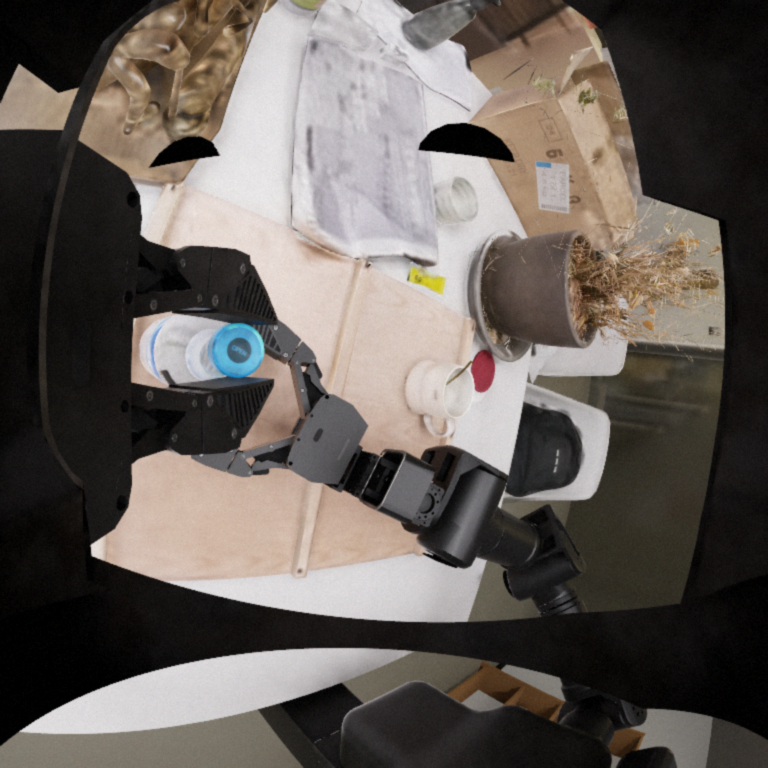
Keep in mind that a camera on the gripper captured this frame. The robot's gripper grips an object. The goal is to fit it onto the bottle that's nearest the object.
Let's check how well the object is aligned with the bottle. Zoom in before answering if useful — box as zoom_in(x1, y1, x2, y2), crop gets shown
zoom_in(180, 280, 290, 390)
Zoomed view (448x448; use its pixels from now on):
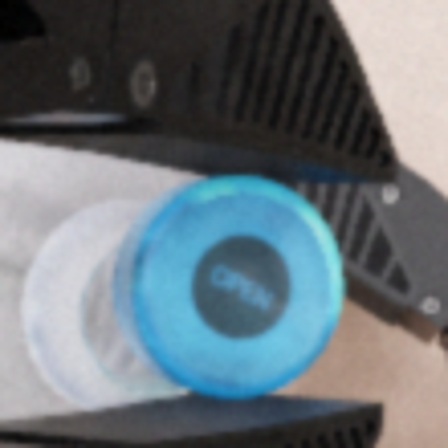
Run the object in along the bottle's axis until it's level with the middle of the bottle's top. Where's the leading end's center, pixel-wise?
(206, 283)
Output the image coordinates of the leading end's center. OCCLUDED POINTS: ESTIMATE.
(214, 284)
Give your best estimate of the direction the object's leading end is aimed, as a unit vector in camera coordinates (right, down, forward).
[-0.58, -0.10, 0.81]
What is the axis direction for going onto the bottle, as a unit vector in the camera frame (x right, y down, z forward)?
[-0.67, -0.11, 0.73]
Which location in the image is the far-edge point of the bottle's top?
(233, 323)
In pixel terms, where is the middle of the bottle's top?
(155, 313)
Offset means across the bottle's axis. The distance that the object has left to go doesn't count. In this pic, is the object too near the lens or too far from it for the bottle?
Too far
